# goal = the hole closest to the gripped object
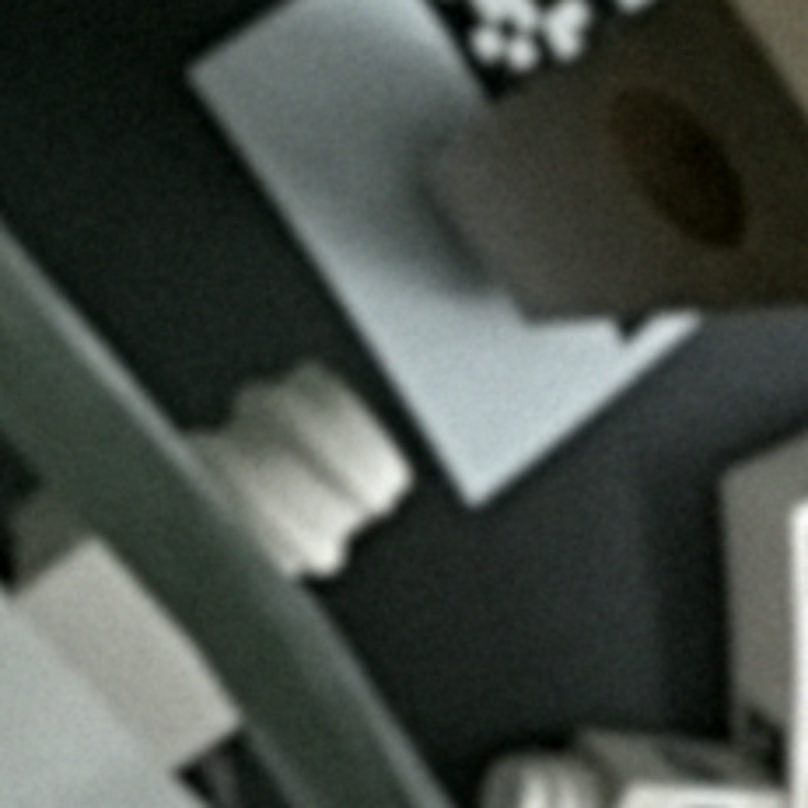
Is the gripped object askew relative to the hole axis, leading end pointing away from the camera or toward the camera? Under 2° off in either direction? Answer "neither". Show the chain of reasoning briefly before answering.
If it were straight, the gripped object would be seen about 83° from end-on
It's seen about 82° from end-on
Its rear end leans 83 - 82 = 1° toward the camera, so its leading end points away from the camera
=> neither

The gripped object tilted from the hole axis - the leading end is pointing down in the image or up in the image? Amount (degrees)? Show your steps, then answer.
Leading end at (357, 421)
30 mm back along its center line: (171, 570)
If it were straight, that would be at (165, 560)
The difference has a component of 11.6 px down in the image
At about 7.87 px/mm, that's 11.6 / 7.87 = 1.5 mm
Its rear end leans asin(1.5 / 30) = 3° that way, so its leading end points up in the image
=> Up, 3°

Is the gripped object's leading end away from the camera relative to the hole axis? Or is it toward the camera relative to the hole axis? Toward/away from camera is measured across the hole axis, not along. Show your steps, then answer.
Leading end at (357, 421), hole at (676, 169)
Gap along the axis ≈ 54.2 mm
Pushed straight in, it lands at (662, 182)
Its miss has a component of 19.3 px away from the camera
Scale that way ≈ 3.4 px/mm
Offset = 19.3 / 3.4 = 5.7 mm
=> Away
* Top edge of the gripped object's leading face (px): (308, 361)
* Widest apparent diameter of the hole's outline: 203 px
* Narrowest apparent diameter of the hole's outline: 94 px
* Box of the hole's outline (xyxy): [607, 82, 750, 253]
